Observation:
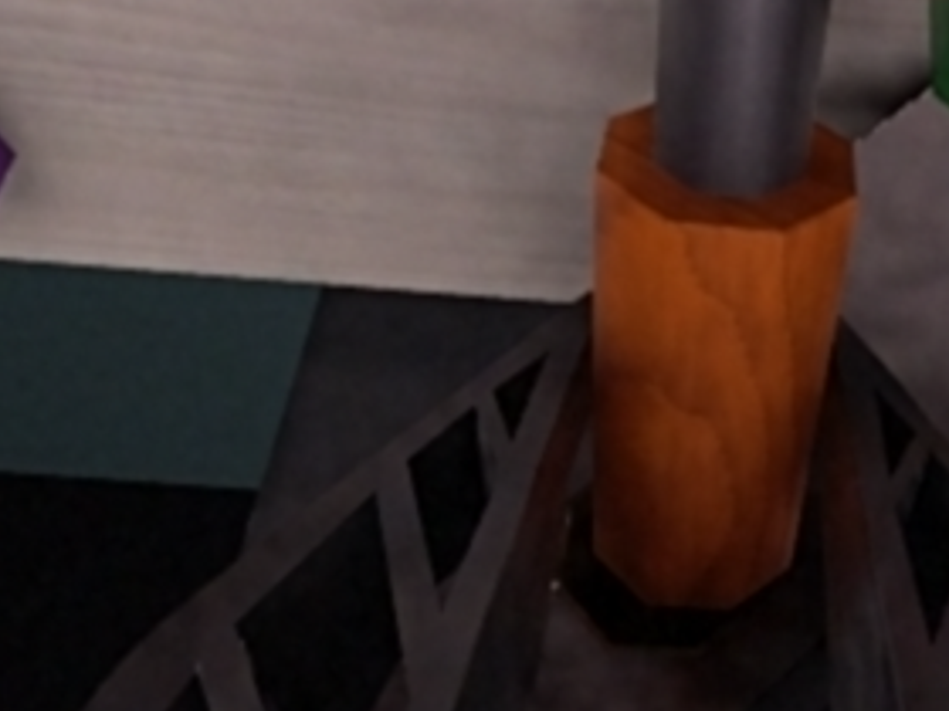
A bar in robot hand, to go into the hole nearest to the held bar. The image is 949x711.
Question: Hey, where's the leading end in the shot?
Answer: [694, 529]
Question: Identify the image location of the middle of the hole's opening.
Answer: [664, 548]
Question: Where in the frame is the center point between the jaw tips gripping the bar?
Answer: [713, 323]
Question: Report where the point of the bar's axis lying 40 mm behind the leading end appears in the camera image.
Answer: [731, 139]
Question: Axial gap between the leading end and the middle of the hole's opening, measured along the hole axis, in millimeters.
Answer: 4 mm
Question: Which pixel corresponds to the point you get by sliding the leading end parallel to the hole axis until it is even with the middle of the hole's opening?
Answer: [696, 544]
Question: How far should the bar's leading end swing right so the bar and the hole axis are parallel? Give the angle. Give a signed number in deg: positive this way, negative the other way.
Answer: 10
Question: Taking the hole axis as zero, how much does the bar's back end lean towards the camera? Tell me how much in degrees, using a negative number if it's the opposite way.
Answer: -18
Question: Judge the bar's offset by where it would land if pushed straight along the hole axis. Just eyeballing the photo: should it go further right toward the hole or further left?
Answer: It should go further left.
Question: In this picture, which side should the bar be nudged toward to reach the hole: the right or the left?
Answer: It should be nudged toward the left.
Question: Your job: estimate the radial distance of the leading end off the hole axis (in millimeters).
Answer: 3 mm
